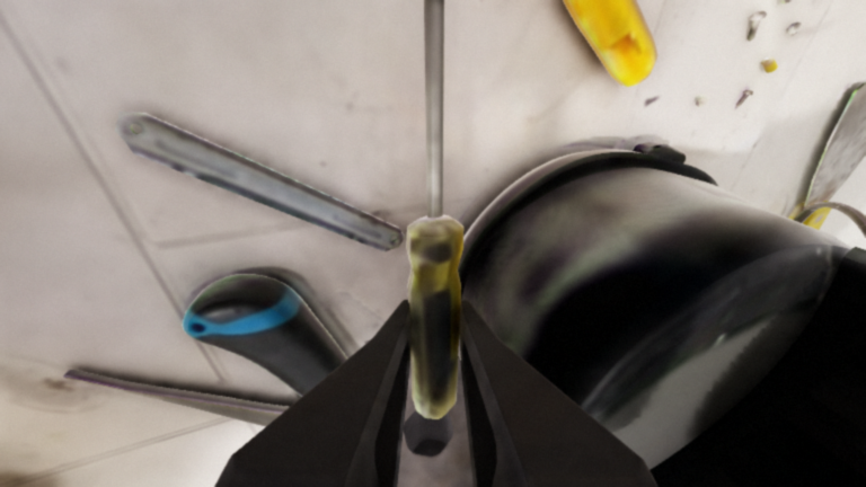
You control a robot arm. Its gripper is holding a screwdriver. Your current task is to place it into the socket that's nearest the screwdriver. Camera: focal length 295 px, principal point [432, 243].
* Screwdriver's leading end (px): [434, 407]
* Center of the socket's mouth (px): [428, 428]
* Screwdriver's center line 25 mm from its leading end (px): [434, 364]
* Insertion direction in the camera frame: [0.02, 0.86, 0.51]
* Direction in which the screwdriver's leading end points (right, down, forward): [0.00, 0.92, 0.38]
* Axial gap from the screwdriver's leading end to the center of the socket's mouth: 13.0 mm
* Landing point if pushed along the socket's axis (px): [434, 422]
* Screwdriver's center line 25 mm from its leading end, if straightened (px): [433, 371]
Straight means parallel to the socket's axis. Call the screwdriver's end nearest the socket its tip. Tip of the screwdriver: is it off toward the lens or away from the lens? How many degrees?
Toward the lens, 8°
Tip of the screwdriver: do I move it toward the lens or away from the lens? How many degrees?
Away from the lens, 8°
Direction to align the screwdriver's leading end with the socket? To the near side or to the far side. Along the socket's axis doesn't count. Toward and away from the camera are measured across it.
Near side
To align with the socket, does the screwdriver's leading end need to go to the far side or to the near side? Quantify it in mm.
2.5 mm to the near side
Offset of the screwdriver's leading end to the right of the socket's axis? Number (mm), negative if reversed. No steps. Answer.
3.0
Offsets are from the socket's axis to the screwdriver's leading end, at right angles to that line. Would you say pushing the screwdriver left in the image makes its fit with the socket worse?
No
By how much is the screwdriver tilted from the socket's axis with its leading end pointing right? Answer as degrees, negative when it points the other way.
-1
